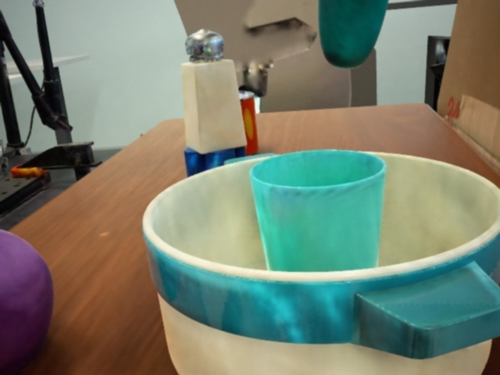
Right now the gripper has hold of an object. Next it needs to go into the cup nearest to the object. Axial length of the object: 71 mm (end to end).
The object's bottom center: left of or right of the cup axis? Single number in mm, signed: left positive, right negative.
-11.0
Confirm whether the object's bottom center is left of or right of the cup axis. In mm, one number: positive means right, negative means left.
11.0
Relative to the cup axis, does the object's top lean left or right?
Right
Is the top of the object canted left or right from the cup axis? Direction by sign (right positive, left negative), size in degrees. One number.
10
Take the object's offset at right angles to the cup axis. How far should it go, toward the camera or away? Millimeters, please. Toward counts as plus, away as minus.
+5.2 mm
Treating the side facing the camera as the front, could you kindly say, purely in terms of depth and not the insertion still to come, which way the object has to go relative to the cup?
Toward the front
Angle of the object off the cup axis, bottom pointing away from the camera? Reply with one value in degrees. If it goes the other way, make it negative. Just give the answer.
-2
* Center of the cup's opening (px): (316, 166)
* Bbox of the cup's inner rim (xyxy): [252, 150, 383, 186]
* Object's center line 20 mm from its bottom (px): (352, 7)
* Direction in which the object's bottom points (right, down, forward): [-0.09, 0.95, 0.30]
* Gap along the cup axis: 33.5 mm
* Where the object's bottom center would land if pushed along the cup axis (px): (347, 161)
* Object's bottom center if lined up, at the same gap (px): (311, 72)
